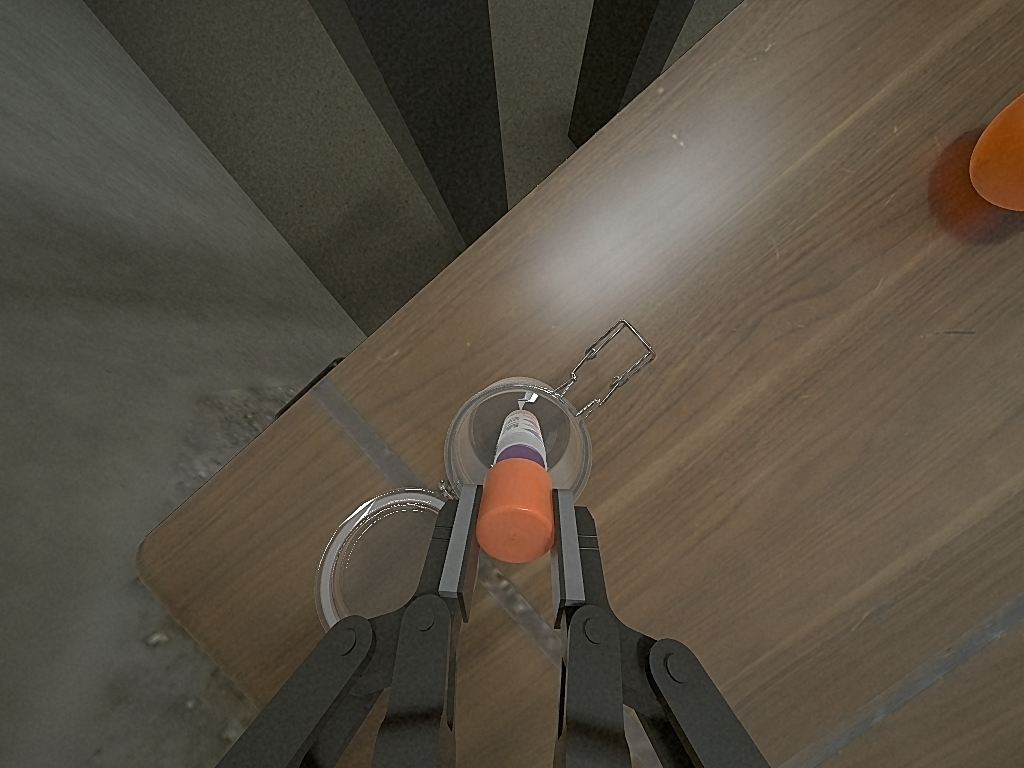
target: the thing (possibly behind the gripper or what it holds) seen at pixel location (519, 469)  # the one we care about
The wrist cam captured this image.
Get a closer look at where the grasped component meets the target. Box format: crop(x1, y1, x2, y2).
crop(430, 400, 580, 550)
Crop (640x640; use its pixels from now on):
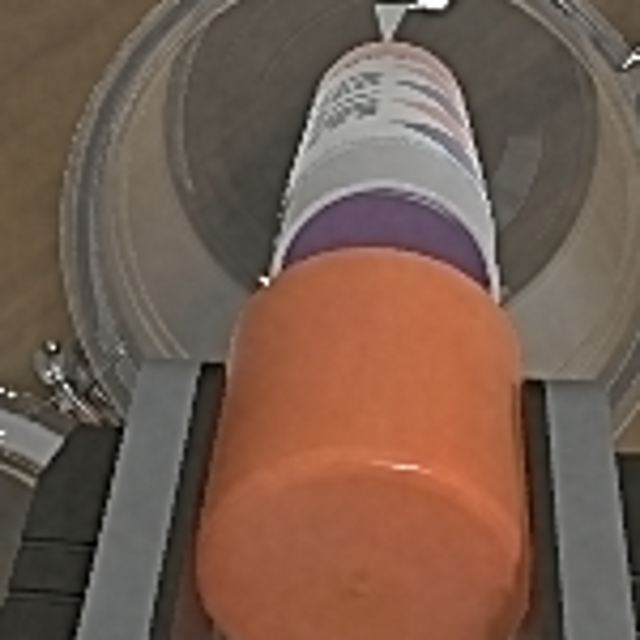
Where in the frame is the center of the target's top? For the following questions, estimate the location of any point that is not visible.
(383, 295)
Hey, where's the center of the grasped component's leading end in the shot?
(375, 363)
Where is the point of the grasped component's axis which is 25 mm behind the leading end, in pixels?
(361, 590)
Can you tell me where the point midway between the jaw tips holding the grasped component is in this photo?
(367, 496)
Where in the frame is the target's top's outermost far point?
(379, 410)
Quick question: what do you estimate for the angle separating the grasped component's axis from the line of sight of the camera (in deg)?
43 degrees
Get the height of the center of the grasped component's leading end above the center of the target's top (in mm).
18.9 mm
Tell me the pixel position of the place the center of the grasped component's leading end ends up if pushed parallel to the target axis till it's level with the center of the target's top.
(377, 296)
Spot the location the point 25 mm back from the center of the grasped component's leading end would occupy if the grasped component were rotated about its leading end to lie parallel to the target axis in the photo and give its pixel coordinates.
(369, 486)
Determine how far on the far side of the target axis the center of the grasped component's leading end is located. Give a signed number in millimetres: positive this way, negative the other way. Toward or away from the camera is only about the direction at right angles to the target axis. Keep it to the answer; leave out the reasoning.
0.1
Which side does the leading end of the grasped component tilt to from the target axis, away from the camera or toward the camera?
Toward
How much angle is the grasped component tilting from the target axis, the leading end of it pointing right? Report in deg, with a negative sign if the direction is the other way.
1
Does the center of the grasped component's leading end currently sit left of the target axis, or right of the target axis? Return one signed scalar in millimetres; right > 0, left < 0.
-0.6
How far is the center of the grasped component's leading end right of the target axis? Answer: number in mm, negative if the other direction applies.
-0.6
